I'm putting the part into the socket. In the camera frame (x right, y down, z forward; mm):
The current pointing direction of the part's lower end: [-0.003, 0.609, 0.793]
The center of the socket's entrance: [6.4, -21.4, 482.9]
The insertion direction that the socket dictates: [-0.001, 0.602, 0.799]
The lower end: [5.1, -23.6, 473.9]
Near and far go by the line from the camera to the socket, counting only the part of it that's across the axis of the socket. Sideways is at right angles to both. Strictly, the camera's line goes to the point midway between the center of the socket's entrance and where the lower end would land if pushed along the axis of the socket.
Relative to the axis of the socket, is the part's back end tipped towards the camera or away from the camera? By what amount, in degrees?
1 degree away
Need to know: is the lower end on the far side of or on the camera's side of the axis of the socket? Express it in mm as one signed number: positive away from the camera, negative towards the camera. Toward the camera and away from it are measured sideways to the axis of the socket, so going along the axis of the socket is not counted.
-4
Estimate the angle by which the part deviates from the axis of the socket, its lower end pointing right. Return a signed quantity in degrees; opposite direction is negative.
0
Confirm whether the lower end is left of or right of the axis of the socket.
left
